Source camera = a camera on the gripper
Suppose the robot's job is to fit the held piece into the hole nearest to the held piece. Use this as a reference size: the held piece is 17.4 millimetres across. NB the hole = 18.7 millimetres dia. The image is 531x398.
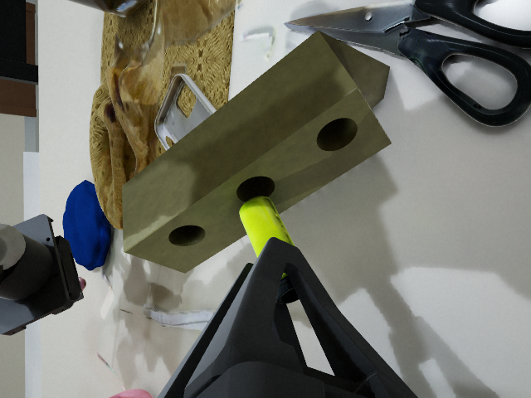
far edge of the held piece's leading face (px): (257, 215)

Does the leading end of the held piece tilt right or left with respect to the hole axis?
left
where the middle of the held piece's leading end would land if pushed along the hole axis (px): (253, 203)

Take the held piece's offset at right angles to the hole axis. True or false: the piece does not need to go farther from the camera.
True

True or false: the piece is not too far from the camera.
False
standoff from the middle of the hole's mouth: 2 mm
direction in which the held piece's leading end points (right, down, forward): [-0.37, -0.74, 0.56]
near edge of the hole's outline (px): (252, 177)
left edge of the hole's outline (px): (236, 195)
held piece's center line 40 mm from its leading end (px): (287, 276)
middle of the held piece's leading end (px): (254, 206)
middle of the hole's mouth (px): (255, 189)

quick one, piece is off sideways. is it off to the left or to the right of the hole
to the left

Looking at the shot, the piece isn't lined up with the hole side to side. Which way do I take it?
Right
